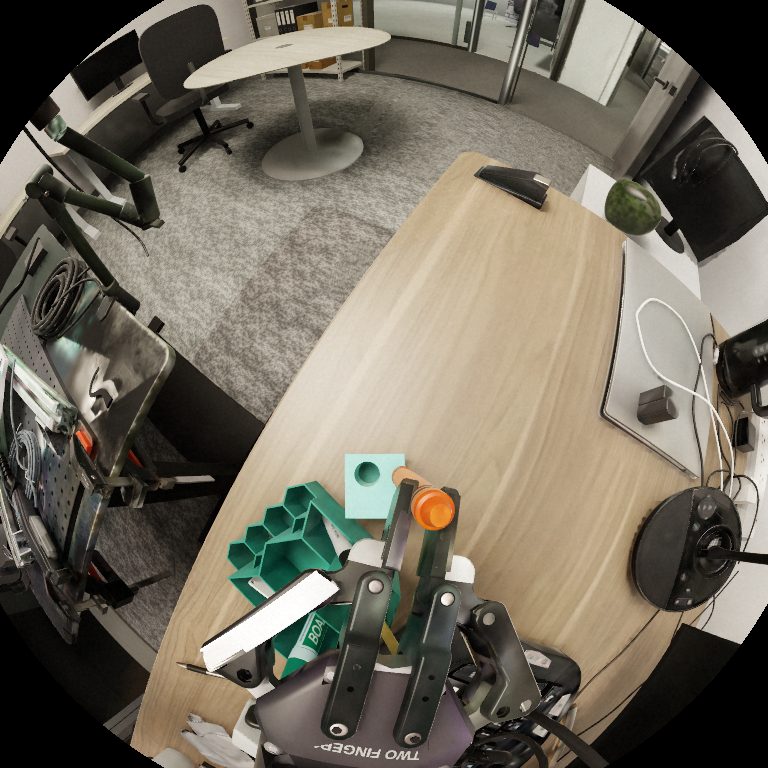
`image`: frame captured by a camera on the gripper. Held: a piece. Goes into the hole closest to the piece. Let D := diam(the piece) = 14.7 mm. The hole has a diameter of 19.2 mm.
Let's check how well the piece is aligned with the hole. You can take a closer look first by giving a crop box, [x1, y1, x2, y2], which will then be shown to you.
[320, 400, 490, 570]
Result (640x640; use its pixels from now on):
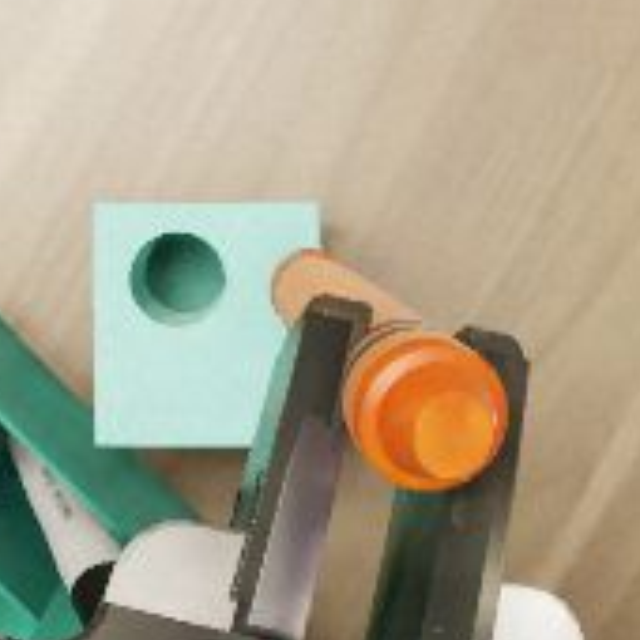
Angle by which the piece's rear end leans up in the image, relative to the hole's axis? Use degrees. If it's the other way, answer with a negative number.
-3.6
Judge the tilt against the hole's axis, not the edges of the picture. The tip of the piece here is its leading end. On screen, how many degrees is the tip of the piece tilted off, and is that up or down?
3.6°, up
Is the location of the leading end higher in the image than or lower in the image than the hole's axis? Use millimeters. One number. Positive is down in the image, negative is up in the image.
1
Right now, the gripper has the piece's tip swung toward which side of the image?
Left
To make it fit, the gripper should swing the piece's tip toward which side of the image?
Right
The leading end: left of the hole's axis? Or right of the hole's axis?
right
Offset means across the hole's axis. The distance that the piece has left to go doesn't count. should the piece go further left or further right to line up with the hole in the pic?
further left
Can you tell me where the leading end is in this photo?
(307,286)
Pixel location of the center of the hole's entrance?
(177,279)
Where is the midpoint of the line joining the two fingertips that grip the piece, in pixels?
(396,339)
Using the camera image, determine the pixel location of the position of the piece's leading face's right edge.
(346,285)
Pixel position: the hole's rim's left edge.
(128,278)
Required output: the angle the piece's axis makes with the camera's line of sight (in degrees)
9.2
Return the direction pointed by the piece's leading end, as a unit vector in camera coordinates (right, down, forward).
[-0.05, 0.18, 0.98]
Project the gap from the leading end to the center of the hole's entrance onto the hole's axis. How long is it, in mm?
Unclear from nearly end-on: about 10 to 34 mm. A side view would help.
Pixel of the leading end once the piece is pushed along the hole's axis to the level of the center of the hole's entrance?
(303,282)
